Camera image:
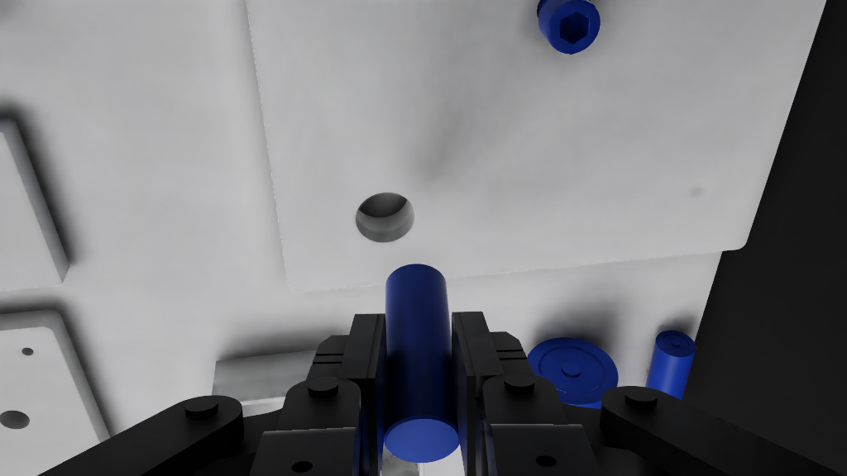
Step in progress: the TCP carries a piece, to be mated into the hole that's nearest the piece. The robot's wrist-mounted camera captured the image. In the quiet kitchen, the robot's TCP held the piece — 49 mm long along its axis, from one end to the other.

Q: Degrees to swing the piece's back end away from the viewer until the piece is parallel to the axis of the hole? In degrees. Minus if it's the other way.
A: -1.7
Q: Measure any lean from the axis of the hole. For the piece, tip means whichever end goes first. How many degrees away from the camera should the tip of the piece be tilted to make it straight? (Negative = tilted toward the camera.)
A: 1.7°
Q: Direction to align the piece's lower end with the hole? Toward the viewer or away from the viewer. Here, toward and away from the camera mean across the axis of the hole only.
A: toward
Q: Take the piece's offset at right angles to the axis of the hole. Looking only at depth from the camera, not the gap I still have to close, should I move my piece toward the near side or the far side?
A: Toward the near side.
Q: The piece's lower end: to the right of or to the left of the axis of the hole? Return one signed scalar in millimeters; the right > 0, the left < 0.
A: 4.3
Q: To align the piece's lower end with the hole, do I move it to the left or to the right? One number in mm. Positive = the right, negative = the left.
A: -4.3
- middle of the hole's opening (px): [385, 218]
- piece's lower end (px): [415, 285]
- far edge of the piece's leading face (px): [420, 307]
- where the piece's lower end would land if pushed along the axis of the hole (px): [403, 230]
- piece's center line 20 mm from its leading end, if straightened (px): [427, 337]
